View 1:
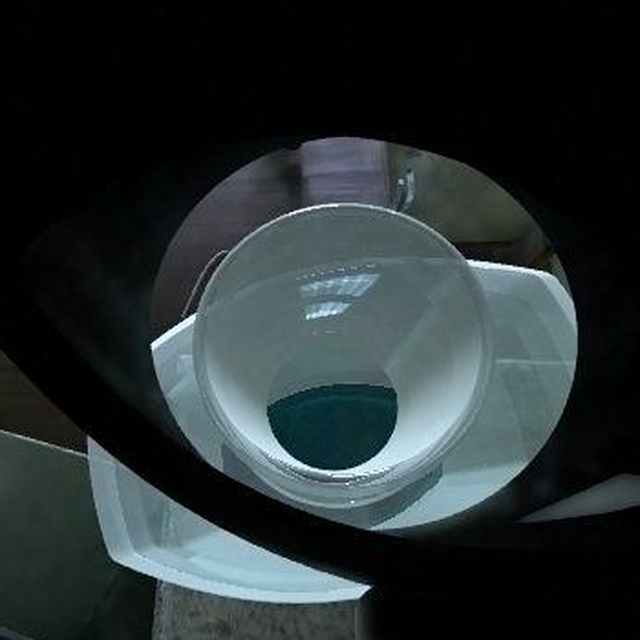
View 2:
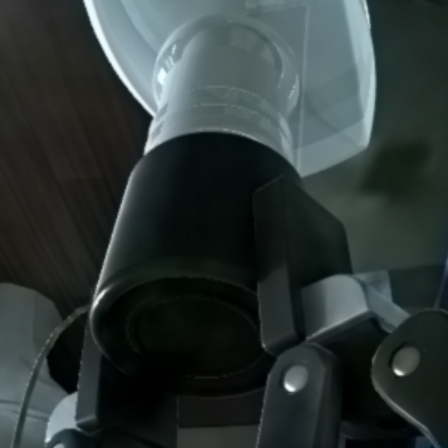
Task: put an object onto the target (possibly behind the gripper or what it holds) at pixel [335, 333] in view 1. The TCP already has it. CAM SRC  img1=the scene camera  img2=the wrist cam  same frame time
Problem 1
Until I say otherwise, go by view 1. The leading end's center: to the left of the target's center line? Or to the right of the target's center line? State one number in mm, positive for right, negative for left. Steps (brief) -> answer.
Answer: Leading end at [352, 312], target at [335, 333]
Gap along the axis ≈ 9.3 mm
Pushed straight on, it lands at [348, 341]
Its miss has a component of 13.0 px right
Scale that way ≈ 8.96 px/mm
Offset = 13.0 / 8.96 = 1.5 mm
=> 1.5
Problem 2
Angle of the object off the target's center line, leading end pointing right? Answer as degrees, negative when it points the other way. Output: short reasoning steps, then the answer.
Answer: Leading end at [352, 312]
20 mm back along its center line: [396, 182]
If it were straight, that would be at [369, 186]
The difference has a component of 26.4 px right
At about 18.4 px/mm, that's 26.4 / 18.4 = 1.4 mm
Its tail end leans asin(1.4 / 20) = 4° that way, so its leading end points left
=> -4
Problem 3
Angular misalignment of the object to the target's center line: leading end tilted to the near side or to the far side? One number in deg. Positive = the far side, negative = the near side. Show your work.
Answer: Leading end at [352, 312]
20 mm back along its center line: [396, 182]
If it were straight, that would be at [369, 186]
The difference has a component of 5.2 px to the far side
At about 15.65 px/mm, that's 5.2 / 15.65 = 0.3 mm
Its tail end leans asin(0.3 / 20) = 1° that way, so its leading end points to the near side
=> -1
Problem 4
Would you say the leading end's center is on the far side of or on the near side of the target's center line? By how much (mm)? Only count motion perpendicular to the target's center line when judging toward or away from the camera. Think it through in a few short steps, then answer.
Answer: View 1: leading end at [352, 312], target at [335, 333]
View 2: leading end at [217, 203], target at [217, 180]
Let g be the gap along the axis, d the offset away from view 1's camera, and s the offset to the right in view 1
s ≈ 1.5 mm
In view 1 it looks 2.1 mm out along the axis: 0.31 g + 0.95 d - 0.04 s = 2.1
In view 2 it looks 5.2 mm out along the axis: 0.69 g + 0.15 d - 0.71 s = 5.2
Solving: g = 9.2 mm, d = -0.7 mm
=> 0.7 mm to the near side
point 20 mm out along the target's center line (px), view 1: [340, 250]
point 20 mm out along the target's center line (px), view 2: [211, 242]
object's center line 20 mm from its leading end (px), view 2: [208, 265]
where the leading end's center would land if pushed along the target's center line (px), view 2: [219, 176]
